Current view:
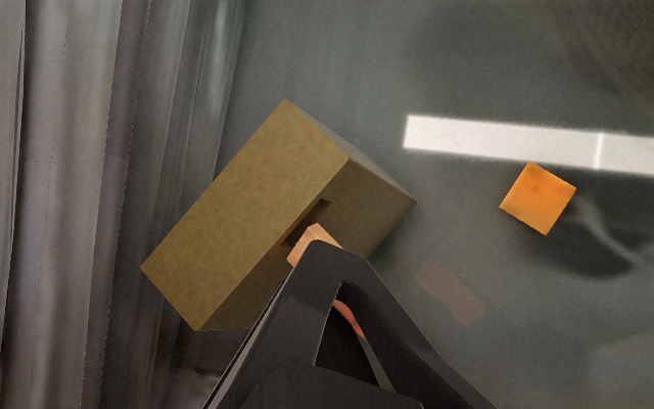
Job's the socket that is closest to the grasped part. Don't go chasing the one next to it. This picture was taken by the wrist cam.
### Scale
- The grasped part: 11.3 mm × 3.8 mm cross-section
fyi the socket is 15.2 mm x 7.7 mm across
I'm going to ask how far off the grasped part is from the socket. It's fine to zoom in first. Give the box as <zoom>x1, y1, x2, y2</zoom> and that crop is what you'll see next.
<zoom>220, 160, 360, 300</zoom>
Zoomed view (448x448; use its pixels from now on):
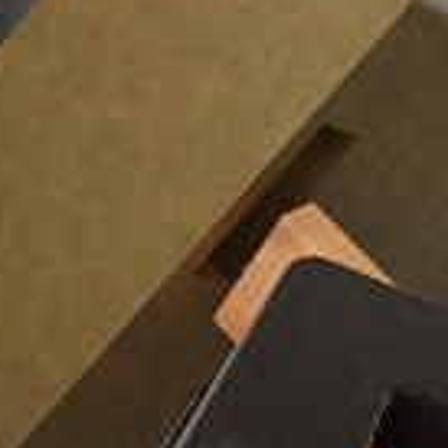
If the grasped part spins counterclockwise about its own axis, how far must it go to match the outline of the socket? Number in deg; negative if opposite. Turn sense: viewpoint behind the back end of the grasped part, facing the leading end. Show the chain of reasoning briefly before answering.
Across its leading end, its midline runs from (227, 312) to (298, 208)
Matched to the socket, that would run from (212, 316) to (312, 205)
So it's rolled about 24° counterclockwise
Answer: -24
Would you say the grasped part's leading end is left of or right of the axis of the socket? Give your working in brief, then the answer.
Leading end at (262, 261), socket at (276, 205)
Gap along the axis ≈ 3.0 mm
Pushed straight in, it lands at (235, 234)
Its miss has a component of 49.0 px left
Scale that way ≈ 13.27 px/mm
Offset = 49.0 / 13.27 = 3.7 mm
Answer: left
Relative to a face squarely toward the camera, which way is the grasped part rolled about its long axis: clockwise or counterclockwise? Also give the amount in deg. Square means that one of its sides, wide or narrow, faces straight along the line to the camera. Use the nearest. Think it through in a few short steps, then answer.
Across its leading end, its midline runs from (227, 312) to (298, 208)
Square to the camera, that would run from (208, 314) to (316, 208)
So it's rolled about 36° counterclockwise
Answer: counterclockwise, 36°
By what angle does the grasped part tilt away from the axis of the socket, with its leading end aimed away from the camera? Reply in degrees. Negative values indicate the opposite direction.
-3
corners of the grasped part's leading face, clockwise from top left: (283, 214), (312, 202), (241, 305), (212, 318)
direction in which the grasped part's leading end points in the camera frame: [-0.69, -0.67, 0.28]
